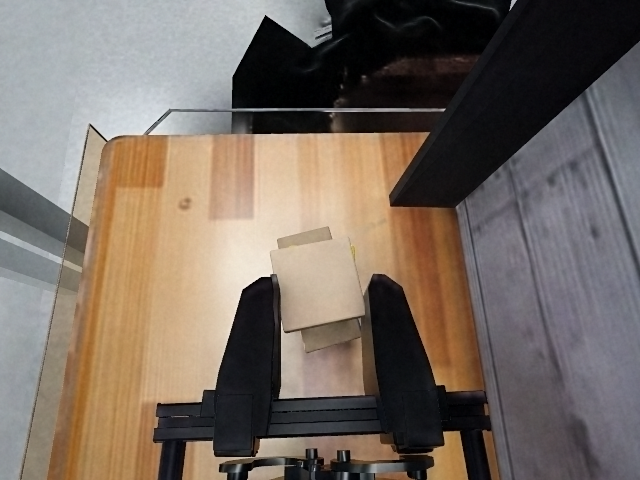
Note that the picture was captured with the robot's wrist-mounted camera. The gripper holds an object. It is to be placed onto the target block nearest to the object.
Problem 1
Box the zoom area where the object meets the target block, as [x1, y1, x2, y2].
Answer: [220, 200, 380, 360]
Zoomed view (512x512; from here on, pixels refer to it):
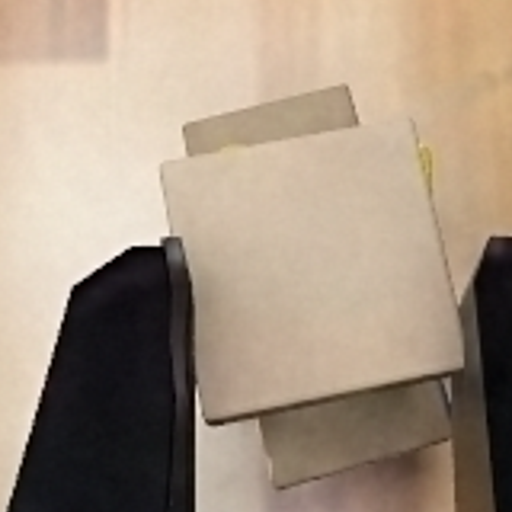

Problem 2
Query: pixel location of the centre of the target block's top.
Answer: (328, 241)

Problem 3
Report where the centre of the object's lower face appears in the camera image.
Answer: (306, 282)

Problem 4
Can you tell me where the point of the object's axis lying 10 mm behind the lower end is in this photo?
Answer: (310, 268)

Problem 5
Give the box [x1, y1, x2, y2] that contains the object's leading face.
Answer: [164, 146, 451, 428]

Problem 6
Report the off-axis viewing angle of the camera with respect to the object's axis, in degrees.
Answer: 9°

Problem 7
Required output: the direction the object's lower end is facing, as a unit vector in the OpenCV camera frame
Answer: [-0.07, 0.28, 0.96]

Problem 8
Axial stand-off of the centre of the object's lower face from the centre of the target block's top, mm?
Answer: Unclear when looking along the axis: roughly 3 to 20 mm. A side view would settle it.

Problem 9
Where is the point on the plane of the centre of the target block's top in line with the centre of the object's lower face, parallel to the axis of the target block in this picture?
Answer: (301, 301)

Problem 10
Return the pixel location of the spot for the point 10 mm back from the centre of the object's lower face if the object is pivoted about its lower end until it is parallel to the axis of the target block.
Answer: (310, 266)

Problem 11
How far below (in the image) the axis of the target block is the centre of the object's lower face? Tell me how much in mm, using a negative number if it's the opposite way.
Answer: 8.1

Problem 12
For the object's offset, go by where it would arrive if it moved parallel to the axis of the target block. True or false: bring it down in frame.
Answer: False

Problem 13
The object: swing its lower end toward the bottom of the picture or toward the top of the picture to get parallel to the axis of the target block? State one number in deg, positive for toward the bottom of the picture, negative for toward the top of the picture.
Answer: 2

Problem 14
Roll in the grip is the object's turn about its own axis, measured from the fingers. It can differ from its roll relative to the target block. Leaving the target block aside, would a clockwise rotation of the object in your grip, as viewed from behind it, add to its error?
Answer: No

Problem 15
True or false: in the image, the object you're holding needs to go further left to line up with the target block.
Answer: False

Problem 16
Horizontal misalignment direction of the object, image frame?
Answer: left

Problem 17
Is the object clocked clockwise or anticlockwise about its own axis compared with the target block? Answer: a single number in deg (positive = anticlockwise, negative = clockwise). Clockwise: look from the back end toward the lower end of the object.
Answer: 11
